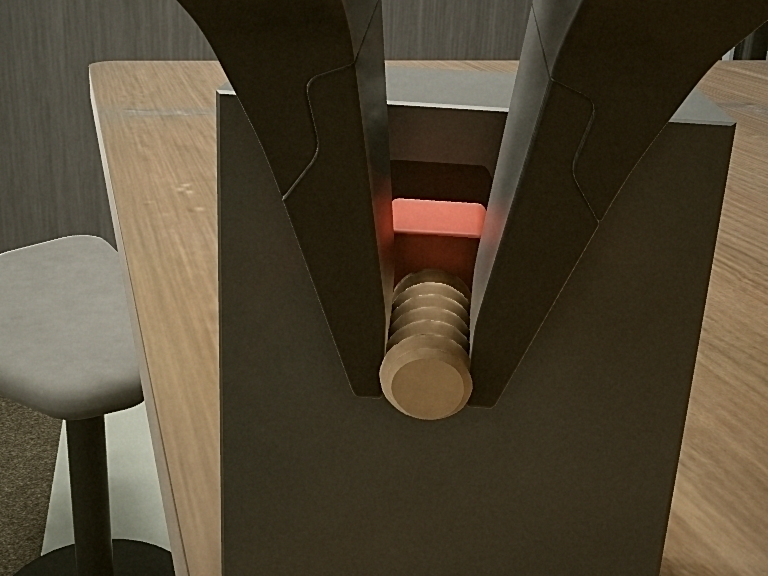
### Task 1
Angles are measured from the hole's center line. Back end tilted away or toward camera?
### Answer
away
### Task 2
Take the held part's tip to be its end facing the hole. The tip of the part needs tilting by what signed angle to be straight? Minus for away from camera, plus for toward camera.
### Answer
-7.9°
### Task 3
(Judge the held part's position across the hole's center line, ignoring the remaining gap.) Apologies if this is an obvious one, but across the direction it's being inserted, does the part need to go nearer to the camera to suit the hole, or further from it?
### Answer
nearer
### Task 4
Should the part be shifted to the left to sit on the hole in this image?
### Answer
Yes
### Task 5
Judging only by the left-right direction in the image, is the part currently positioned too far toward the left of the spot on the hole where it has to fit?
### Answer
No
